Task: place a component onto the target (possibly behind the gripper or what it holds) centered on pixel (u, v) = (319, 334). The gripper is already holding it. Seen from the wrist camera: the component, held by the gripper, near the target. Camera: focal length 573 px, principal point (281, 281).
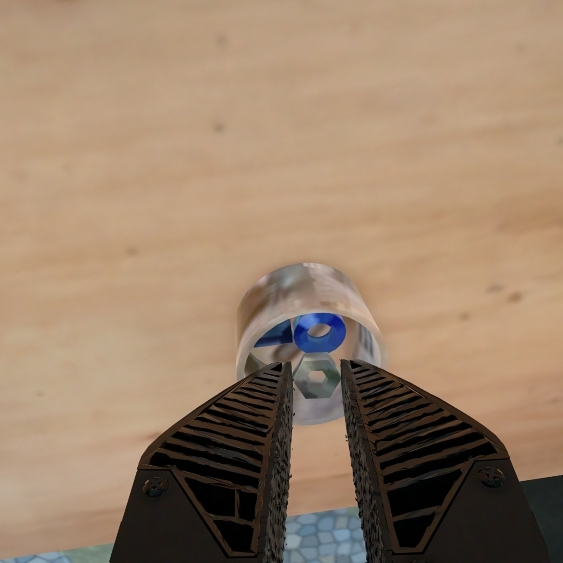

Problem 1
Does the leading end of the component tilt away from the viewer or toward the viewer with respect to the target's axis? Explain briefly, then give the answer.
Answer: If it were straight, the component would be seen about 41° from end-on
It's seen about 27° from end-on
Its back end leans 41 - 27 = 14° toward the viewer, so its leading end points away from the viewer
So: away
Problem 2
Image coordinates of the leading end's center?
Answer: (316, 371)
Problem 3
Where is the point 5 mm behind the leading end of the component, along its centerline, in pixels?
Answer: (316, 379)
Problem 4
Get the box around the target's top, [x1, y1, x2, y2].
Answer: [293, 312, 346, 355]
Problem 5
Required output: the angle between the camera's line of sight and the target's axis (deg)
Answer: 38
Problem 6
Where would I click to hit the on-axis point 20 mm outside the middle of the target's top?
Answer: (330, 378)
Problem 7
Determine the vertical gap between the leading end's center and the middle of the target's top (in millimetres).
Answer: 17.2
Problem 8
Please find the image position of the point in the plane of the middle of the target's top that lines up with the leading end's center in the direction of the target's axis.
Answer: (308, 333)
